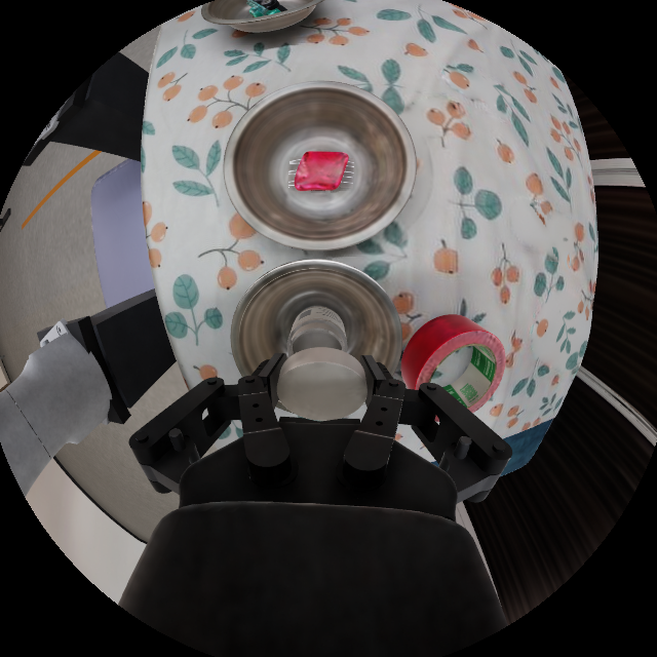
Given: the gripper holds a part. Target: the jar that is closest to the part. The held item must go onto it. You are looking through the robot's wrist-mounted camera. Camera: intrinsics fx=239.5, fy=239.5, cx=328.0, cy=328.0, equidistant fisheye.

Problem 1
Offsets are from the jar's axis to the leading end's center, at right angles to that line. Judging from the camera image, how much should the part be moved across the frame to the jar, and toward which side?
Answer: 4.5 mm toward the left

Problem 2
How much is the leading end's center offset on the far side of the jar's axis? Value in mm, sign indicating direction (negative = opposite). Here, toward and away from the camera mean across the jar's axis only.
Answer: -3.4

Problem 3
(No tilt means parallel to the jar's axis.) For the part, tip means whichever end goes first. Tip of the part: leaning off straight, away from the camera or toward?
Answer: Toward

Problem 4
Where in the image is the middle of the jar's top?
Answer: [316, 354]

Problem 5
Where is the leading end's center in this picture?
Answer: [322, 380]

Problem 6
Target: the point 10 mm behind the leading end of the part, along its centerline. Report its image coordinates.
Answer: [322, 393]

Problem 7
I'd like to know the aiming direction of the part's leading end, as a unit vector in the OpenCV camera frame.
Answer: [0.01, -0.56, 0.83]

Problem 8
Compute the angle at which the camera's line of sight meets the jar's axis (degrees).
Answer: 28

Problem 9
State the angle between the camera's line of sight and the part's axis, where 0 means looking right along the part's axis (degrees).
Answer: 47

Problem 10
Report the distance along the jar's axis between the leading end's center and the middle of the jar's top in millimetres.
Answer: 39.1 mm

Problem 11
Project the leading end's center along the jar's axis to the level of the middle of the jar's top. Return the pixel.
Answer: [323, 350]
